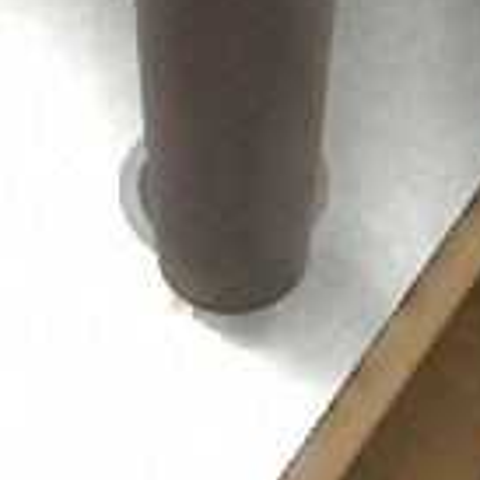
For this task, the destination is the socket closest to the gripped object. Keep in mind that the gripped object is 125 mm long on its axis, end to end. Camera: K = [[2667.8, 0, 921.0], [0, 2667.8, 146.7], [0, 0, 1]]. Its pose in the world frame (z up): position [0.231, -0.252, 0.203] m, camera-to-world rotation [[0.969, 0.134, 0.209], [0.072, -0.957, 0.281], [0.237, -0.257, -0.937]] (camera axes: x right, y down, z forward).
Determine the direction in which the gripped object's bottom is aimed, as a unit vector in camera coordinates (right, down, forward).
[-0.24, 0.31, 0.92]
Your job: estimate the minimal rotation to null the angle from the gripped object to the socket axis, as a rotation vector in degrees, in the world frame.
[3, 0, 0]
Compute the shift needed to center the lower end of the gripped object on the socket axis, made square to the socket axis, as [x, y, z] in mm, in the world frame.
[-1.1, 4.2, 0.0]
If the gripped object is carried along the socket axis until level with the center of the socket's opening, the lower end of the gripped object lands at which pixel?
[234, 260]
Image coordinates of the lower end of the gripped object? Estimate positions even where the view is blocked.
[234, 256]
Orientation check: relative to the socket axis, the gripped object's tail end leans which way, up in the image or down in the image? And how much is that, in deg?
Up, 3°
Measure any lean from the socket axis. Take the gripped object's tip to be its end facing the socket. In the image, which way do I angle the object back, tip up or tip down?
Tip up
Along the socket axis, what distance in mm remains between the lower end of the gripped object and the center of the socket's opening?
Hard to tell from nearly end-on: probably 0 to 6 mm. A side view would help.
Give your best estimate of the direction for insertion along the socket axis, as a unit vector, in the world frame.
[0.00, 0.00, -1.00]
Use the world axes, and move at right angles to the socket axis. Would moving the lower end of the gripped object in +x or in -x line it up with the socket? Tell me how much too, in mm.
-x, 1.1 mm
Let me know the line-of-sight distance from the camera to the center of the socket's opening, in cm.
14.9 cm
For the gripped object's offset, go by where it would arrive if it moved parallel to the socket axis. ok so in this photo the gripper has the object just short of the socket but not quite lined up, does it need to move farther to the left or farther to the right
farther to the left
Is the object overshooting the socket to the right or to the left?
right
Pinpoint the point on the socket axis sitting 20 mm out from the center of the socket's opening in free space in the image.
[221, 79]
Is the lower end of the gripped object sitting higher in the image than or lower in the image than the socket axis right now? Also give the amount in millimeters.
Lower, 4.2 mm
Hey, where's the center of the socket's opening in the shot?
[224, 183]
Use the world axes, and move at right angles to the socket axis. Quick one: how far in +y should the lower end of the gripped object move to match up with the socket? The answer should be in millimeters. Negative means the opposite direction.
+4.2
